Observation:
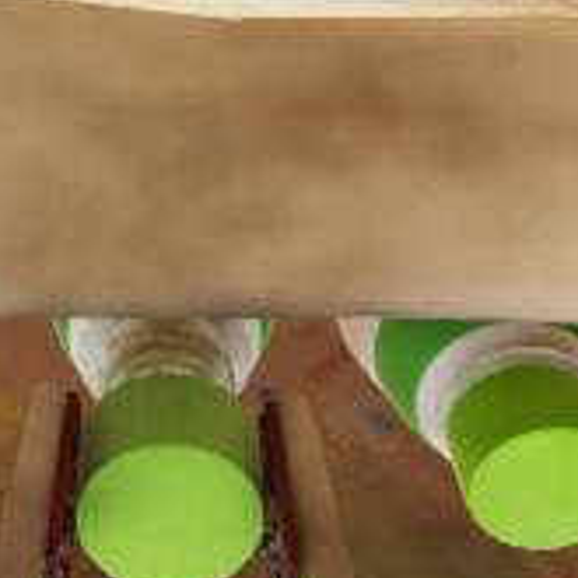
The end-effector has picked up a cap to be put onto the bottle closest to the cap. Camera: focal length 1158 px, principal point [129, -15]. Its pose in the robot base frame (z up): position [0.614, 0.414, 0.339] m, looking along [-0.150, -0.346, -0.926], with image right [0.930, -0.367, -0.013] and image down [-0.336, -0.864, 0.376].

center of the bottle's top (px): [166, 411]
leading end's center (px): [168, 448]
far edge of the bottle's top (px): [167, 463]
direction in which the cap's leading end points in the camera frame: [0.02, -0.33, 0.95]
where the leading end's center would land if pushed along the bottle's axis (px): [166, 387]
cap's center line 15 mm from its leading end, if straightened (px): [169, 519]
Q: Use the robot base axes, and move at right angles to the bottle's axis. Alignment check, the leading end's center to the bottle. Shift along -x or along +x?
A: -x
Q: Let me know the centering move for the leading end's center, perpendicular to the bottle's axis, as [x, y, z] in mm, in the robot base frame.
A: [-2.1, -5.3, 0.0]
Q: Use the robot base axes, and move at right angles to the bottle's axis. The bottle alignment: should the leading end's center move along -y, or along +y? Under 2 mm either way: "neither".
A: -y
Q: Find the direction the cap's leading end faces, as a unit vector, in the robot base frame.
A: [-0.02, -0.05, -1.00]
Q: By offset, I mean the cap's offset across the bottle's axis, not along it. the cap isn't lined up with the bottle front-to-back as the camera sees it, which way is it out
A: forward, toward the camera
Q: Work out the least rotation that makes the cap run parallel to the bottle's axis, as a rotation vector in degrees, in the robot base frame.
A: [3, -1, 0]
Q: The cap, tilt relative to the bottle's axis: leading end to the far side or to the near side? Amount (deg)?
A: far side, 3°
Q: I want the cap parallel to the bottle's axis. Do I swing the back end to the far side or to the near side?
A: far side
